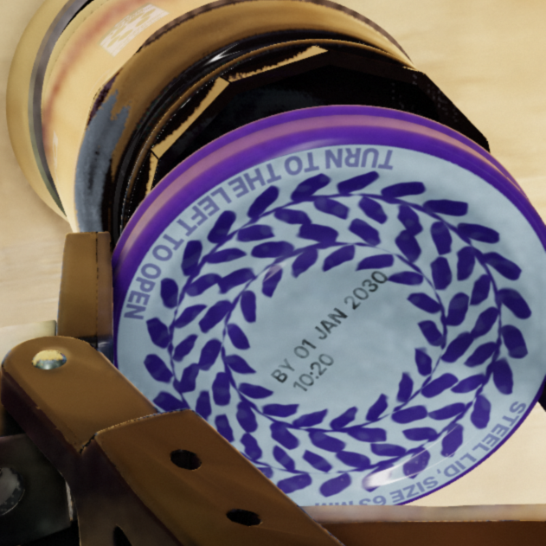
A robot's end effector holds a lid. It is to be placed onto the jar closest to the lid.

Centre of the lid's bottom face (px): (323, 312)
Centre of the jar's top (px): (323, 243)
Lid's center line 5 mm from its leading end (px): (329, 330)
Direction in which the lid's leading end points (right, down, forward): [0.00, -0.44, 0.90]
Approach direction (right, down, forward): [-0.13, -0.26, 0.96]
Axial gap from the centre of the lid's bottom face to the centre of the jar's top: 0.009 m
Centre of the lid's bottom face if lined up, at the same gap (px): (345, 262)
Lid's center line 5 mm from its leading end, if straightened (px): (334, 325)
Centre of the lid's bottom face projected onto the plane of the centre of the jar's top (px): (303, 291)

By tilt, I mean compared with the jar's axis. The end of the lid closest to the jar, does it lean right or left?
It leans right.

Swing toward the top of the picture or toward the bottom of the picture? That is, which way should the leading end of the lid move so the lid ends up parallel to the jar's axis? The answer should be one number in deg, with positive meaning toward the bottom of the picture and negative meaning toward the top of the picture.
10

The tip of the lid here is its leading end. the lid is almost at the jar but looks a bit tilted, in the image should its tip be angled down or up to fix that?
its tip should be angled down.

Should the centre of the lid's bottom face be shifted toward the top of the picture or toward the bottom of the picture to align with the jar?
Up
